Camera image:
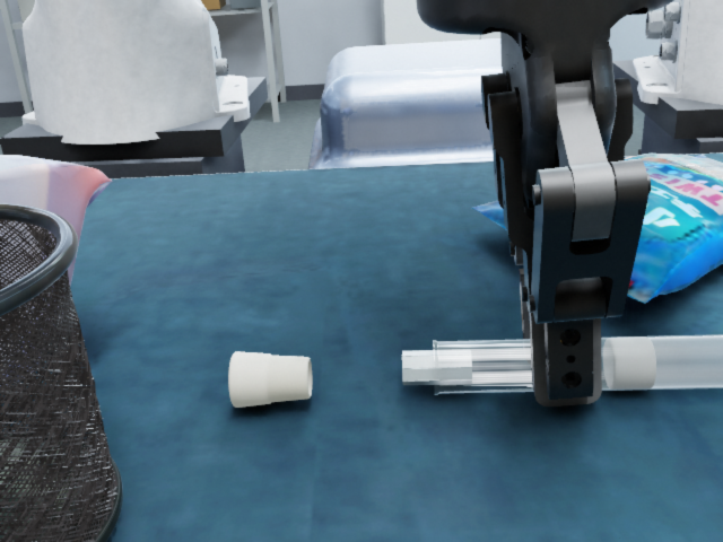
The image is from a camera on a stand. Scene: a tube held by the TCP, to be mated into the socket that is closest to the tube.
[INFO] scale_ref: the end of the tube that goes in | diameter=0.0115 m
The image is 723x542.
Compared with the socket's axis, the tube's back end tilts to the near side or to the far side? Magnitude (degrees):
2 degrees to the near side
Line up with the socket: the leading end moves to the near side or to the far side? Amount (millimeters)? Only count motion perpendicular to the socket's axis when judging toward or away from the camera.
Hard to tell from this view: probably between 17.0 mm to the near side and 2.0 mm to the near side. I'd look again from closer, or from another side.
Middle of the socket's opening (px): (310, 377)
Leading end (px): (402, 368)
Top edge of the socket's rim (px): (309, 359)
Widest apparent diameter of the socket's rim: 37 px
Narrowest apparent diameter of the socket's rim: 4 px
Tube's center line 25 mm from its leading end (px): (472, 366)
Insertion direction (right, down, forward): [-1.00, 0.03, 0.05]
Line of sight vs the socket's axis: 83 degrees
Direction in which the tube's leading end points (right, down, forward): [-1.00, 0.03, 0.08]
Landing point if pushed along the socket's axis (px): (312, 370)
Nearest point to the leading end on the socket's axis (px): (402, 375)
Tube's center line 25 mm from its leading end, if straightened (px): (472, 366)
